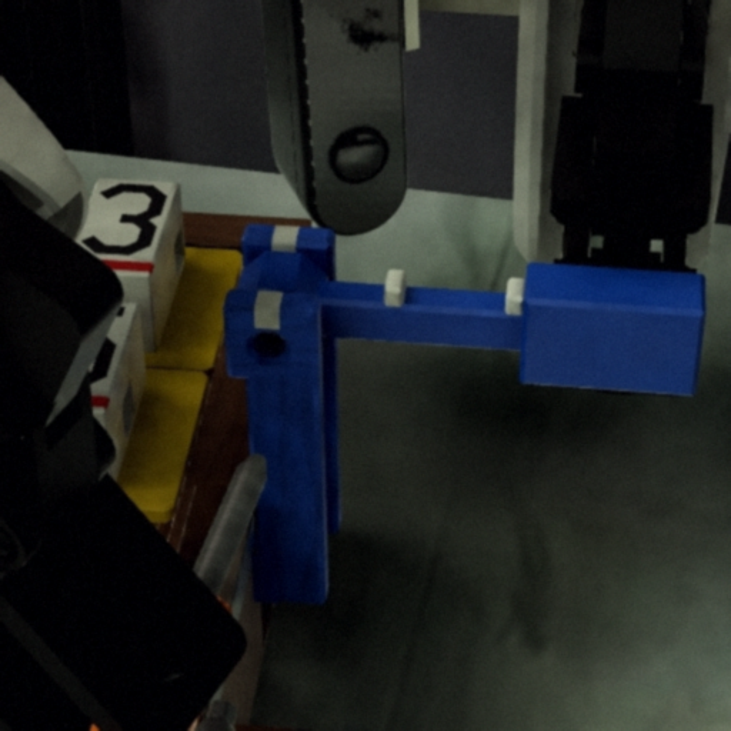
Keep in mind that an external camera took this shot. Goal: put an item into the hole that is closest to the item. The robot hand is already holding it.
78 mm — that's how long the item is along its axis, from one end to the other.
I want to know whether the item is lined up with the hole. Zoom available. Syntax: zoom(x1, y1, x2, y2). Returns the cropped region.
zoom(90, 250, 410, 570)
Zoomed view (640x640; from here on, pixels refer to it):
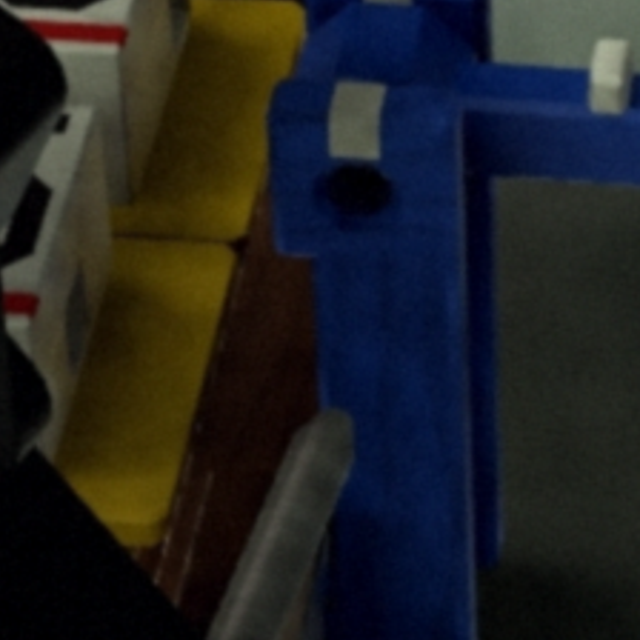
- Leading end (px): [337, 415]
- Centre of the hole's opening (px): [357, 197]
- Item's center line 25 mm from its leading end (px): [249, 622]
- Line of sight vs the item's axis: 54.0°
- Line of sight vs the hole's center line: 39.4°
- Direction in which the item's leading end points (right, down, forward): [0.29, -0.72, 0.63]
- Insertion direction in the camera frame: [0.12, -0.62, 0.77]
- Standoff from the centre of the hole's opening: 35 mm
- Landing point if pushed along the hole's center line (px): [393, 188]

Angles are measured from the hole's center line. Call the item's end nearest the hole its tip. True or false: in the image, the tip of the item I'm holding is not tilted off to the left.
True

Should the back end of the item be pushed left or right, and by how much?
Right, 7.5°

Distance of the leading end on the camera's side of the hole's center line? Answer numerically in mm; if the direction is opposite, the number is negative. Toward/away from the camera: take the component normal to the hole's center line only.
+2

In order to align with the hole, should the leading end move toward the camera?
No

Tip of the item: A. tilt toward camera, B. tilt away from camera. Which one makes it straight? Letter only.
B
